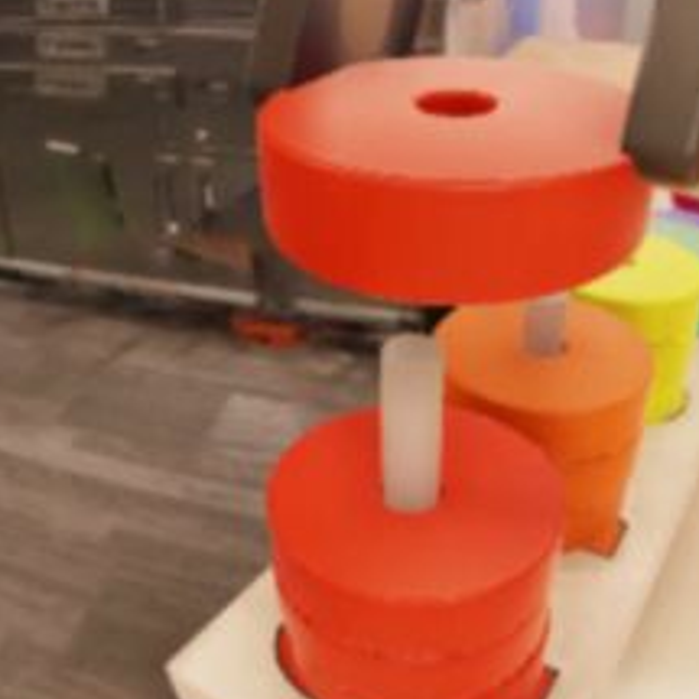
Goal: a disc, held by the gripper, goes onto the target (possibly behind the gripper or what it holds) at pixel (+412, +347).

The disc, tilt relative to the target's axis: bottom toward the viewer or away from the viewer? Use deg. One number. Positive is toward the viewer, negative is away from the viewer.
-4

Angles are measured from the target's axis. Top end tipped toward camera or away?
toward

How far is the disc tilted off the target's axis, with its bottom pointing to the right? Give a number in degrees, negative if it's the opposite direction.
+2

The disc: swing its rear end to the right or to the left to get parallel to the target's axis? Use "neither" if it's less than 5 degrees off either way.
neither

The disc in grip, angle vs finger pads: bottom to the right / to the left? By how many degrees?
0 degrees

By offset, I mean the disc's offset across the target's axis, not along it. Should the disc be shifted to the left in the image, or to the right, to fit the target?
It should be shifted to the left.

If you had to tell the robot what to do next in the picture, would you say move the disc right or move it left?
I'd say move it left.

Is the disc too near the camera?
Yes

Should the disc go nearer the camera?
No
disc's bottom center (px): (457, 205)
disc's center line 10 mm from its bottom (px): (459, 106)
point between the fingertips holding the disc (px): (474, 162)
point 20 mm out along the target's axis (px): (419, 169)
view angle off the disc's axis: 65 degrees
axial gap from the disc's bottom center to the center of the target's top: 17.1 mm
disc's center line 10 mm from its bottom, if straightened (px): (464, 104)
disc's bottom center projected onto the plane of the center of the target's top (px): (448, 356)
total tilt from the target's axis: 5 degrees
